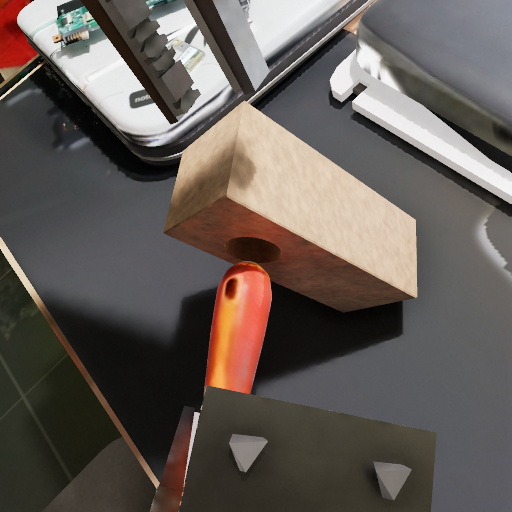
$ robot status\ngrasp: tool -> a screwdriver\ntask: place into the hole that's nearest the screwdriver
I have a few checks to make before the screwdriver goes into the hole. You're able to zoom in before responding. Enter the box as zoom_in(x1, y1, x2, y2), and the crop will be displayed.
zoom_in(90, 200, 350, 460)
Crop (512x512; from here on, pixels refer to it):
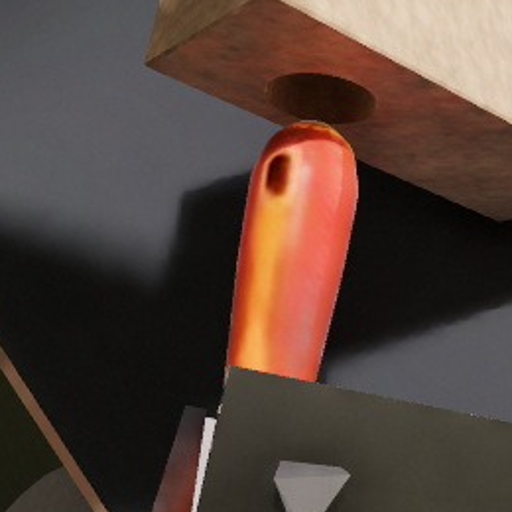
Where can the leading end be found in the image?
x=314, y=128
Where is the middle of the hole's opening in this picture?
x=320, y=99
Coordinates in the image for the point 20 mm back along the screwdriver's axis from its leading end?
x=297, y=224
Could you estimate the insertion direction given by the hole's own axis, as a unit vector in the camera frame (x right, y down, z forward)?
[0.13, -0.90, 0.42]
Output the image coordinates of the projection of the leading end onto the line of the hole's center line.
x=317, y=120
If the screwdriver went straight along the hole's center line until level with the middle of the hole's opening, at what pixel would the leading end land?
x=317, y=108
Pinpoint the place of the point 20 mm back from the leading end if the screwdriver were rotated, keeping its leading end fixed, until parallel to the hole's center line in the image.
x=300, y=225
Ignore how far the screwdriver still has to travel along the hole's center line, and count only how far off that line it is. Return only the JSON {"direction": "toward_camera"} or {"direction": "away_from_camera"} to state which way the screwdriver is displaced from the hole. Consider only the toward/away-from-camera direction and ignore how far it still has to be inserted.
{"direction": "away_from_camera"}
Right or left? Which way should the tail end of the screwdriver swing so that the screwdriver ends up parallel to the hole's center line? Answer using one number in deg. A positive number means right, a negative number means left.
1
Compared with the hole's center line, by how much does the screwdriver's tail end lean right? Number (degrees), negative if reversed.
-1
